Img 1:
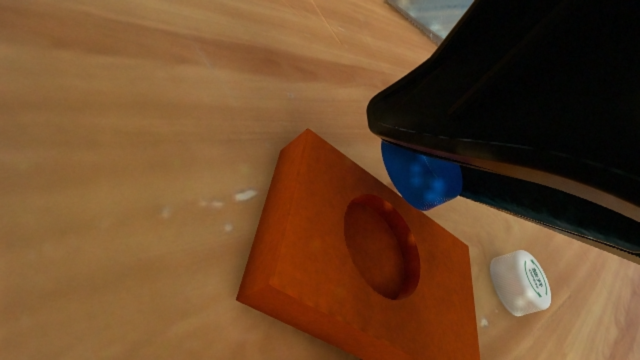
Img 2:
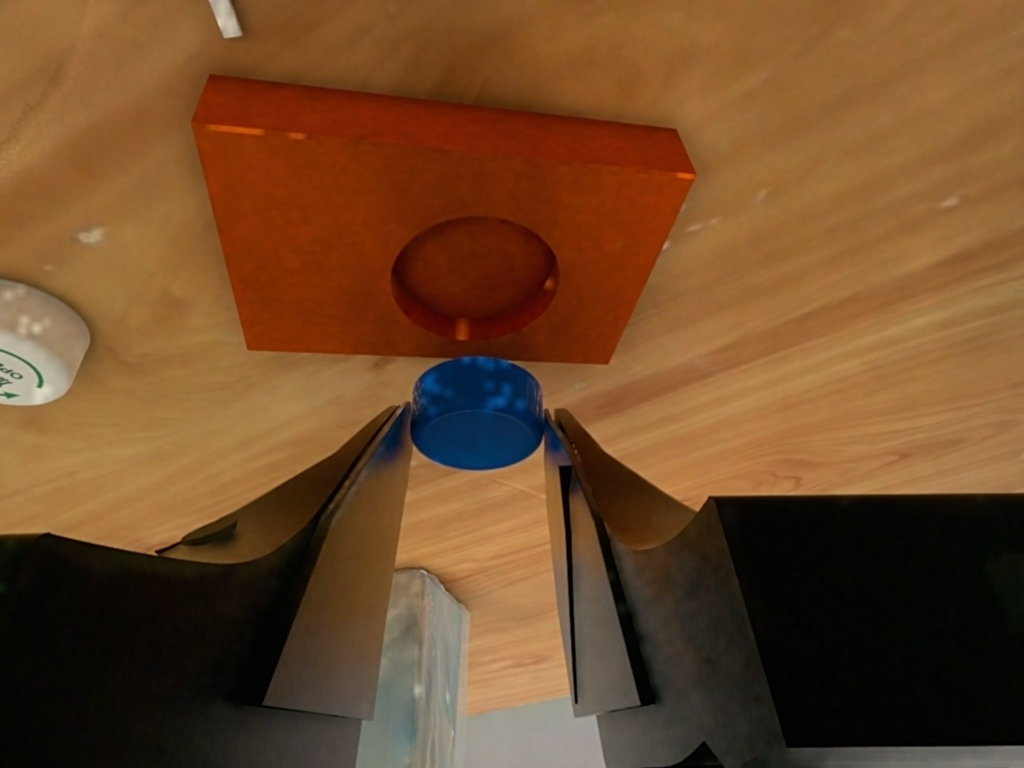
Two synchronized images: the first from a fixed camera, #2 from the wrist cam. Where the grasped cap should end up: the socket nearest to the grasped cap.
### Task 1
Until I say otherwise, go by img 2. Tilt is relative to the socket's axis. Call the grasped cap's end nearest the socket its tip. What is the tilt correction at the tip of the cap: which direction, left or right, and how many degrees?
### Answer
Left, 4°

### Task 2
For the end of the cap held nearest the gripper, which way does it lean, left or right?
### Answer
left

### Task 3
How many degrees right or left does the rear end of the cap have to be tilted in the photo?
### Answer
4° right.

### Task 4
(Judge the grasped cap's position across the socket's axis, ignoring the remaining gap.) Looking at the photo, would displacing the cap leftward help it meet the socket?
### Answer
No

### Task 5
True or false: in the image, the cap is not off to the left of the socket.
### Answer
False

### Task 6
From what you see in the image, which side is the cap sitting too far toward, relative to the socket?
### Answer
The left

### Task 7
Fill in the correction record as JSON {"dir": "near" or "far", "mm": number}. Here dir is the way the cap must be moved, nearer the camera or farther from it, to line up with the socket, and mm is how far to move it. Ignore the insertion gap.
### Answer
{"dir": "near", "mm": 24.0}

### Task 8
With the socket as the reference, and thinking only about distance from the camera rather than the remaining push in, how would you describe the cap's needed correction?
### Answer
Closer to the camera
